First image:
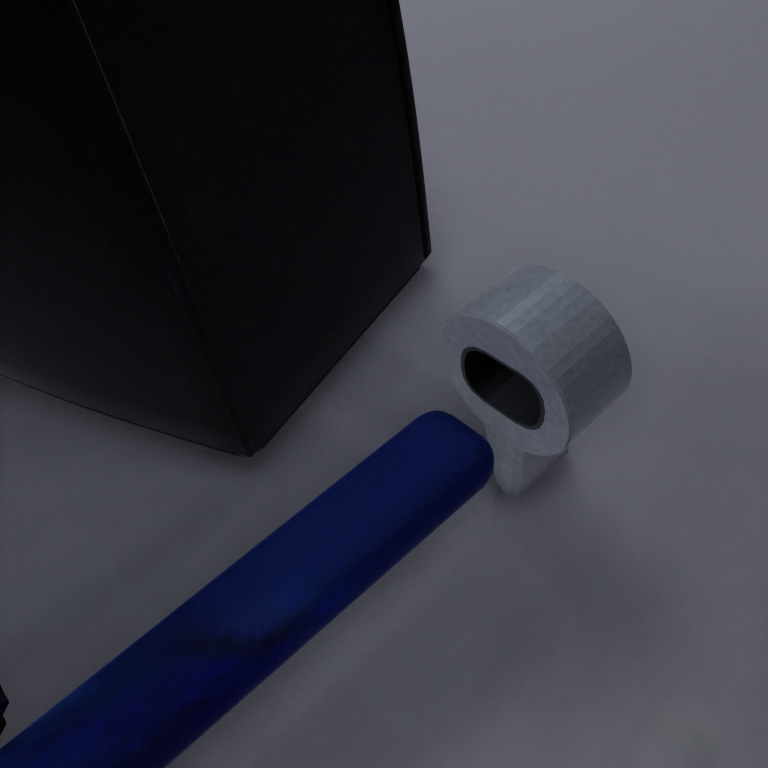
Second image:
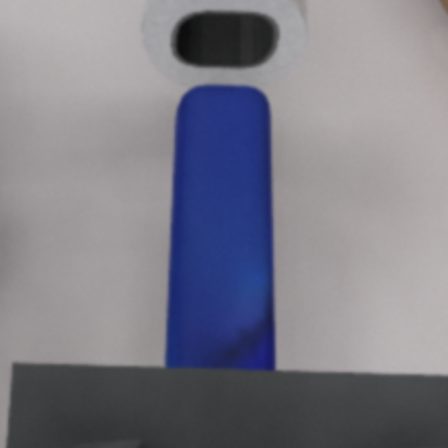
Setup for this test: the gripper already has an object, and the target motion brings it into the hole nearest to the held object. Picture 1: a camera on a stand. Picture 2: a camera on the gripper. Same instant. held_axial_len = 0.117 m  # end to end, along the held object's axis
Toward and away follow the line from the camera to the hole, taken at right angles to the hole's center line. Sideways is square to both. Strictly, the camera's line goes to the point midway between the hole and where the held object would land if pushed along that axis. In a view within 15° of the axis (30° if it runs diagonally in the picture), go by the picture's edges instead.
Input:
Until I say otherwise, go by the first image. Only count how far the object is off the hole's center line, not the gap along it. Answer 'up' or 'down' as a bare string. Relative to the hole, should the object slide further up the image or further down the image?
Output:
up
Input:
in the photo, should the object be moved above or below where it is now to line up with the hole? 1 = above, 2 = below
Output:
1
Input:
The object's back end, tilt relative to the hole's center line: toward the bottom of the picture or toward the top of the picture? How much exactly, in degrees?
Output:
1° up
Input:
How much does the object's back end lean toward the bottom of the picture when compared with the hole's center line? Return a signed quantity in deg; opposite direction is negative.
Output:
-1
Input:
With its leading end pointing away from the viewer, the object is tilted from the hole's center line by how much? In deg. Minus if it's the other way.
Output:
+1
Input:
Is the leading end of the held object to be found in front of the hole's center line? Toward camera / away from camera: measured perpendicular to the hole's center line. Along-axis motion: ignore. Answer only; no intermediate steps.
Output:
no
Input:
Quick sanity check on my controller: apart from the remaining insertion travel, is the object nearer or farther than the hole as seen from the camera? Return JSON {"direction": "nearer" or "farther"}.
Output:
{"direction": "farther"}
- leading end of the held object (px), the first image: (470, 435)
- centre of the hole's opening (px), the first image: (500, 388)
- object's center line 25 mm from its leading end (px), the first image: (375, 514)
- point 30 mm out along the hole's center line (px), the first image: (387, 484)
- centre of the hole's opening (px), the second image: (224, 40)
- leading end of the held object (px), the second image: (223, 96)
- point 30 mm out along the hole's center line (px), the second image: (224, 161)
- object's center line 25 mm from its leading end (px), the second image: (221, 196)
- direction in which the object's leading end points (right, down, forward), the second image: [0.00, -0.88, 0.48]
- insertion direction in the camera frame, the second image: [-0.01, -0.89, 0.46]
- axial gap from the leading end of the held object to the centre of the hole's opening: 8.8 mm
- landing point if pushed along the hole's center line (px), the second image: (223, 63)
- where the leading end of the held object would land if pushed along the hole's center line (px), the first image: (501, 408)
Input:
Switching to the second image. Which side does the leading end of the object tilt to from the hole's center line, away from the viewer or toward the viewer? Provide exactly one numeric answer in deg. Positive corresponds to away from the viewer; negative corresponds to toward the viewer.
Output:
+1
